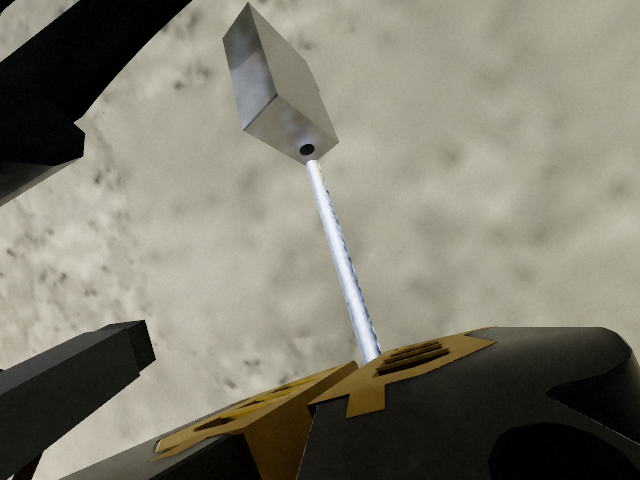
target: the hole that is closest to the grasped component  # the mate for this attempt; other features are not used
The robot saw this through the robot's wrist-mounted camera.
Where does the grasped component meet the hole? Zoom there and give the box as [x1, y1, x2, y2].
[270, 120, 370, 220]
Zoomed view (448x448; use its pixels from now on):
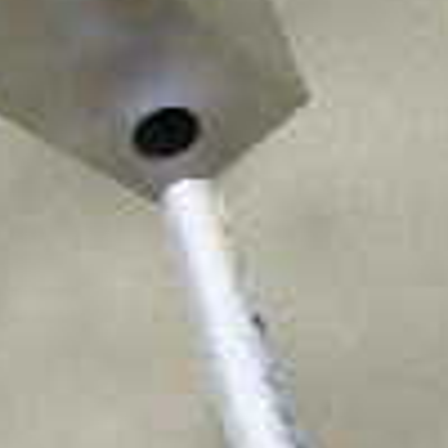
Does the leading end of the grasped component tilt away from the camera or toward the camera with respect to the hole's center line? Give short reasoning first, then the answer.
Leading end at [188, 197]
20 mm back along its center line: [239, 358]
If it were straight, that would be at [245, 364]
The difference has a component of 7.4 px toward the camera
At about 5.66 px/mm, that's 7.4 / 5.66 = 1.3 mm
Its back end leans asin(1.3 / 20) = 4° that way, so its leading end points away from the camera
Final answer: away
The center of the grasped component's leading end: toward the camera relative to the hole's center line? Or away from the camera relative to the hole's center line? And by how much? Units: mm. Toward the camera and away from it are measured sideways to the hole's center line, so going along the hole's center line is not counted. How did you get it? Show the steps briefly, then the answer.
Leading end at [188, 197], hole at [166, 133]
Gap along the axis ≈ 4.8 mm
Pushed straight in, it lands at [176, 160]
Its miss has a component of 28.8 px away from the camera
Scale that way ≈ 6.97 px/mm
Offset = 28.8 / 6.97 = 4.1 mm
Final answer: away, 4.1 mm
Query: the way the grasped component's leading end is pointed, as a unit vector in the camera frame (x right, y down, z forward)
[-0.24, -0.86, 0.45]
